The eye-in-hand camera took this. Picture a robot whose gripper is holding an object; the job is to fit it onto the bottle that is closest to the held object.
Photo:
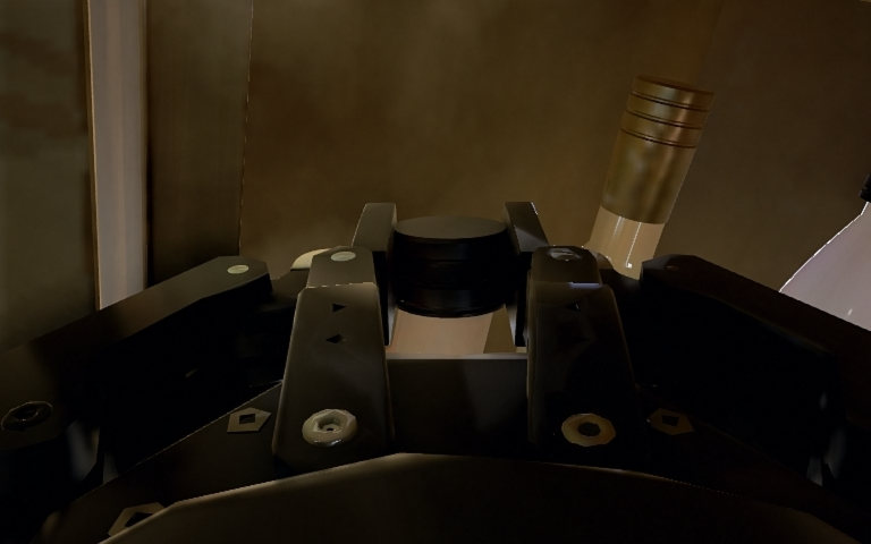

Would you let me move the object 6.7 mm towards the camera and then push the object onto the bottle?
No. That move goes the wrong way. Swing the object's back end 11.6° right and 7.4° towards the camera, pivoting on its leading end. Move the object 6.7 mm away from the camera. Then slide it straight on.
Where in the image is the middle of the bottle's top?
(447, 301)
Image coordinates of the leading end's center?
(449, 298)
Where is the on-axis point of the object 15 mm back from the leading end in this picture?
(449, 241)
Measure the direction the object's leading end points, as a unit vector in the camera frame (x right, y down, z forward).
[0.01, 0.96, 0.27]
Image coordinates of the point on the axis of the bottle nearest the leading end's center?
(450, 287)
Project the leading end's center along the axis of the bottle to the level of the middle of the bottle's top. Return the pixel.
(446, 313)
